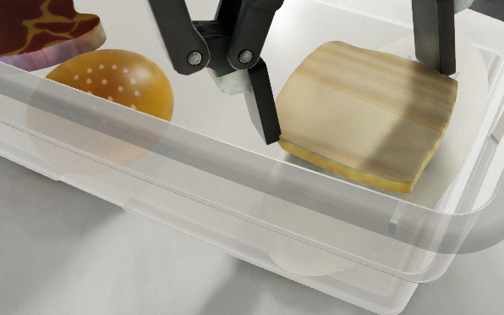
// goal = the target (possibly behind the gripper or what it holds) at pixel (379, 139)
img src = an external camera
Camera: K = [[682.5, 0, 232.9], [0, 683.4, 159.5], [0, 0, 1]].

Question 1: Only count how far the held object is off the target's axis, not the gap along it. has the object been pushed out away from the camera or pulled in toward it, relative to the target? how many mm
pushed out away from the camera, 1 mm

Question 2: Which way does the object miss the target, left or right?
left

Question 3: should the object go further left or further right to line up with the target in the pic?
further right
